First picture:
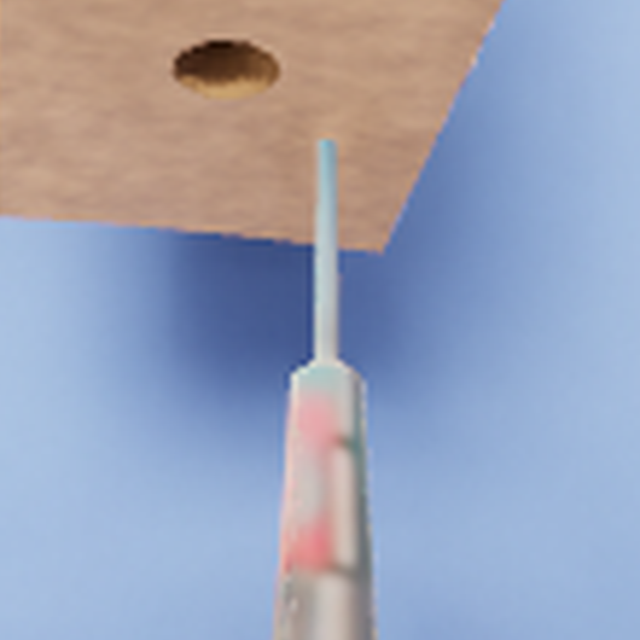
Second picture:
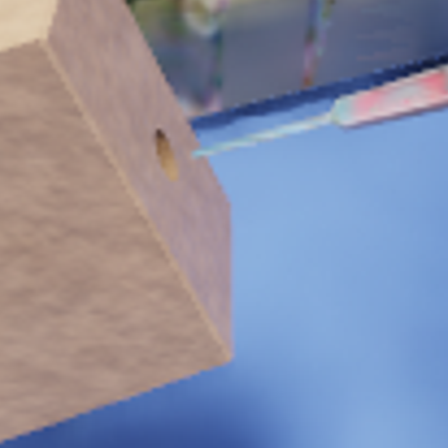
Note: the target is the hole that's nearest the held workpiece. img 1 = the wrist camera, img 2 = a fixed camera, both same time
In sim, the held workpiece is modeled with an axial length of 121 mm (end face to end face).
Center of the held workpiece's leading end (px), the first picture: (327, 143)
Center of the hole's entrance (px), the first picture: (226, 69)
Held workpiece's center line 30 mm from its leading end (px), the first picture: (326, 524)
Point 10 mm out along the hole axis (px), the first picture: (222, 182)
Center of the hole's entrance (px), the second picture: (165, 155)
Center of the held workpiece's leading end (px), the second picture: (194, 154)
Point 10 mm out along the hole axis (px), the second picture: (245, 128)
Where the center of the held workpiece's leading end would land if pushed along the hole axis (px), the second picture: (188, 156)
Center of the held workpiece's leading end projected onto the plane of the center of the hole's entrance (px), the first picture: (327, 135)
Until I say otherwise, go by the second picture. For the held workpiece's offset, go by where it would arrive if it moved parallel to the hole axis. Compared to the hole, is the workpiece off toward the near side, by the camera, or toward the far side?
Toward the far side, 10.1 mm.
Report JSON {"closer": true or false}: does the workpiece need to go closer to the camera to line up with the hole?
{"closer": true}
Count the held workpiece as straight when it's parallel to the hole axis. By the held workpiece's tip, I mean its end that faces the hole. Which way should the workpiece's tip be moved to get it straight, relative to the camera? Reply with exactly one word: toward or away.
away
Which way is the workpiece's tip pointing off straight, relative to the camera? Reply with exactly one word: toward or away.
toward
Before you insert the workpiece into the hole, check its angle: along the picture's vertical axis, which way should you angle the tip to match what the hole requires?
Down
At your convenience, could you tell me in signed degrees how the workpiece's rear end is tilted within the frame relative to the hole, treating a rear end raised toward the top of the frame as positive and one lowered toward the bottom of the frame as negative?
-3.6°
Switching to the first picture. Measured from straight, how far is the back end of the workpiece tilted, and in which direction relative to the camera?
5.4°, away from the camera
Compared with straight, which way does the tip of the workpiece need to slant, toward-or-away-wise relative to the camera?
Away from the camera
